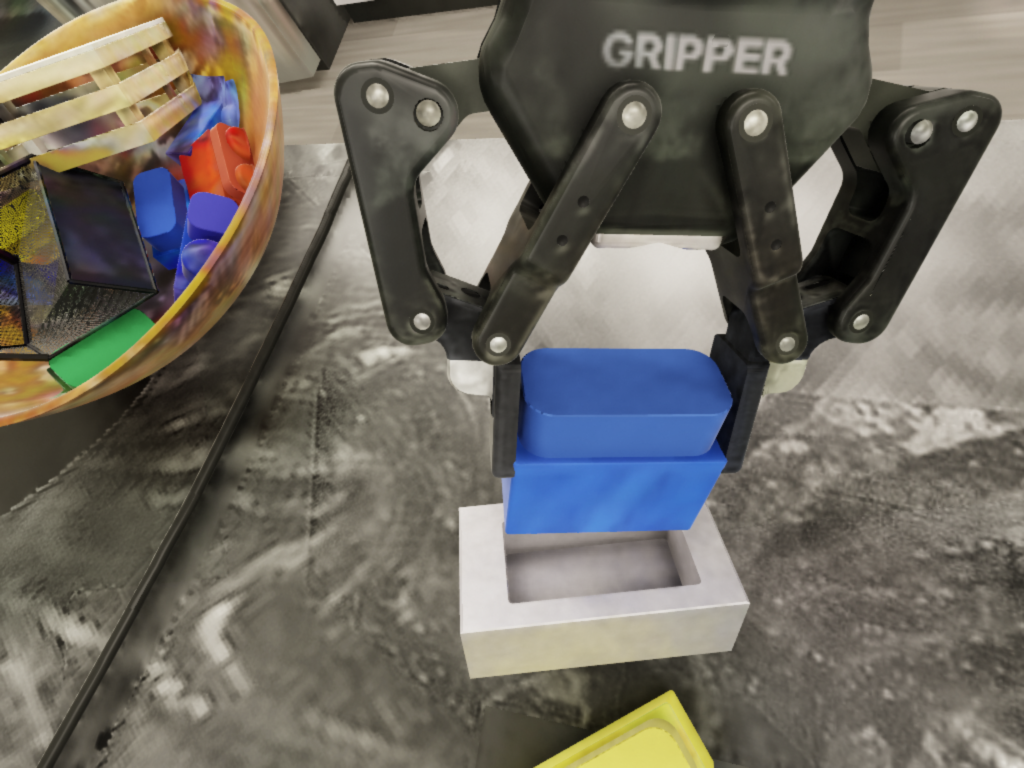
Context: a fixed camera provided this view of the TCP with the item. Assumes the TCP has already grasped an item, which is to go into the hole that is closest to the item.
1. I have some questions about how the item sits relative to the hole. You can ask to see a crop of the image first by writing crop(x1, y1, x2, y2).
crop(390, 320, 770, 700)
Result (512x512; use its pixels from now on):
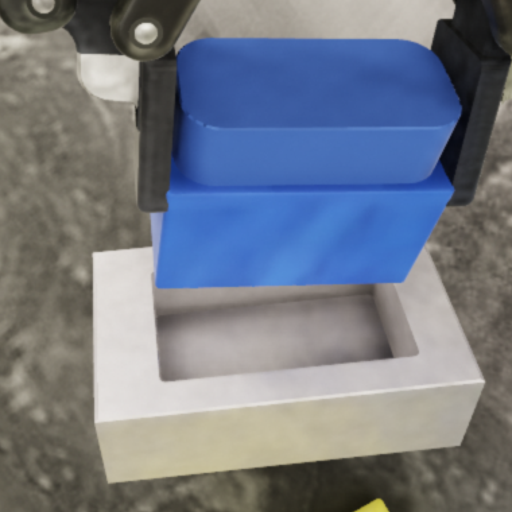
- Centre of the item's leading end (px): (272, 232)
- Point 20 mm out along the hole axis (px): (280, 263)
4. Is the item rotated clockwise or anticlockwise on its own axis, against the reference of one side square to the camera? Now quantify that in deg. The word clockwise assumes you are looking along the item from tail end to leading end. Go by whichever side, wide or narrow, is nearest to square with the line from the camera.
23° anticlockwise
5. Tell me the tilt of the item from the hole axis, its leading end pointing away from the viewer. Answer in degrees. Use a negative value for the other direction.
+5
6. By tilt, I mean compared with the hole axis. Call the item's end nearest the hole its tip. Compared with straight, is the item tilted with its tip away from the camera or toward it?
It's tilted with its tip away from the camera.
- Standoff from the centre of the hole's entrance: 0.019 m
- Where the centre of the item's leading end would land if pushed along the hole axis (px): (269, 276)
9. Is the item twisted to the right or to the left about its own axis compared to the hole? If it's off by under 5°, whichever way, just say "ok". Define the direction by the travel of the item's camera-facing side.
ok
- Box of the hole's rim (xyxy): [150, 248, 420, 382]
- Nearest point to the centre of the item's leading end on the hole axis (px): (280, 266)
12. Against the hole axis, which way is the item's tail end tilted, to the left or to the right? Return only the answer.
Right
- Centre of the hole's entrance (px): (277, 311)
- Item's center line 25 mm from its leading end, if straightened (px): (275, 164)
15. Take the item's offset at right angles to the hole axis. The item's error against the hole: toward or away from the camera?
Away
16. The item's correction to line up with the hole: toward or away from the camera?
Toward
